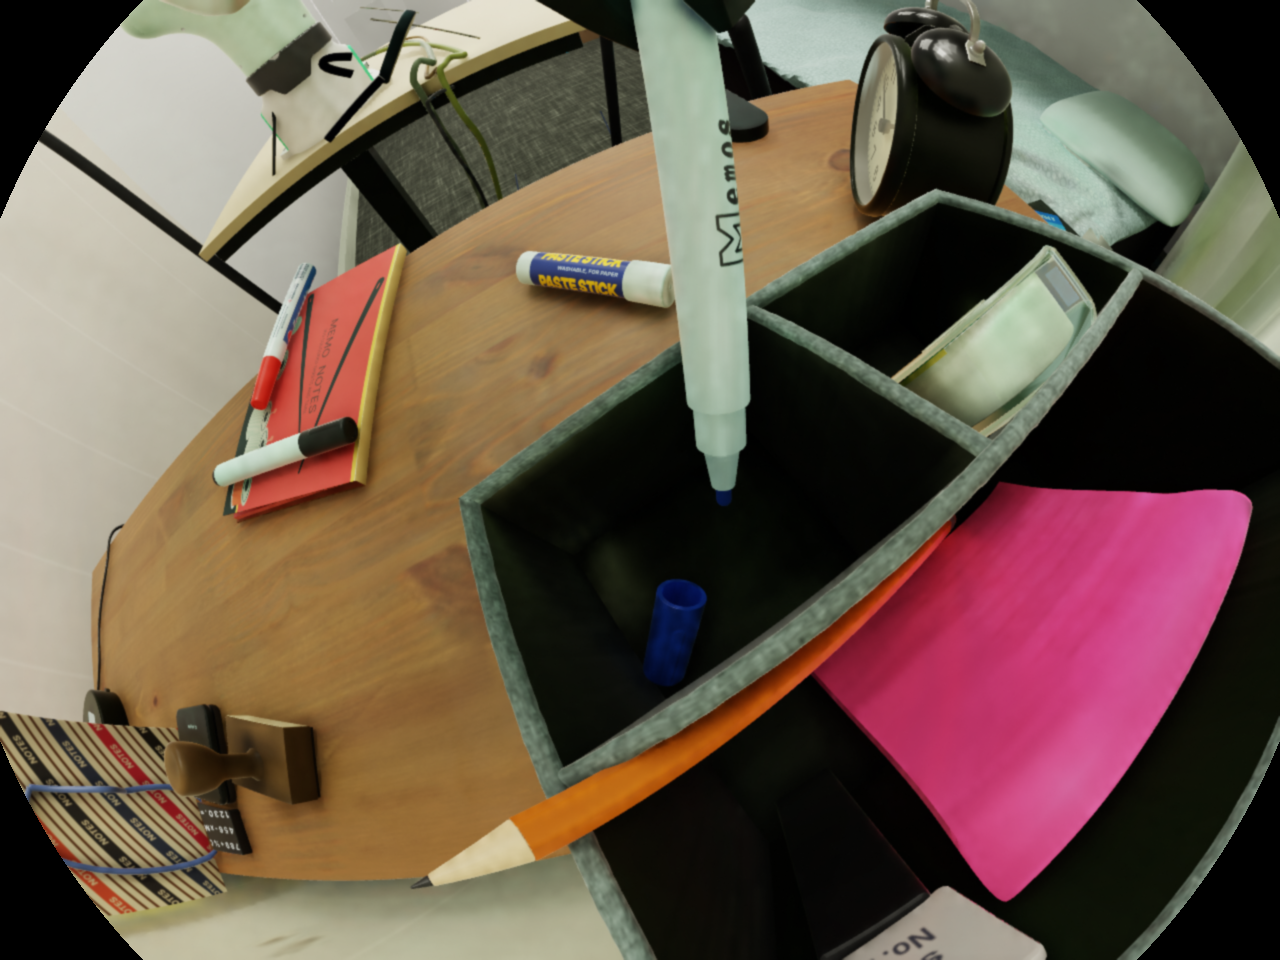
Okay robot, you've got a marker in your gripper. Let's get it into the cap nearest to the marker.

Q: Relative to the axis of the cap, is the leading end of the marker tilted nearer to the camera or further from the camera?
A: Further
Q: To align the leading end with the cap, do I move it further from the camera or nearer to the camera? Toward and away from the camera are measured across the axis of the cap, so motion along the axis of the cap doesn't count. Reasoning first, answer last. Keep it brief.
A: Leading end at (724, 502), cap at (682, 593)
Gap along the axis ≈ 32.9 mm
Pushed straight in, it lands at (699, 602)
Its miss has a component of 4.5 px nearer to the camera
Scale that way ≈ 2.01 px/mm
Offset = 4.5 / 2.01 = 2.2 mm
Answer: Further
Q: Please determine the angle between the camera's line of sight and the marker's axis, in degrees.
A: 53
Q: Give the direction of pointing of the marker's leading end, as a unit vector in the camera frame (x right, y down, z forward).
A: [0.14, 0.82, 0.55]
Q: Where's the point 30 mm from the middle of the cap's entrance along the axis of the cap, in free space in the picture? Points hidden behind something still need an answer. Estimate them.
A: (701, 504)
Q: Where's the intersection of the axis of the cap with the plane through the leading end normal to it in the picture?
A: (704, 494)
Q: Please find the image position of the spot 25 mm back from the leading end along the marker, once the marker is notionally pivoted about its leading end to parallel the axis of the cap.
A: (744, 410)
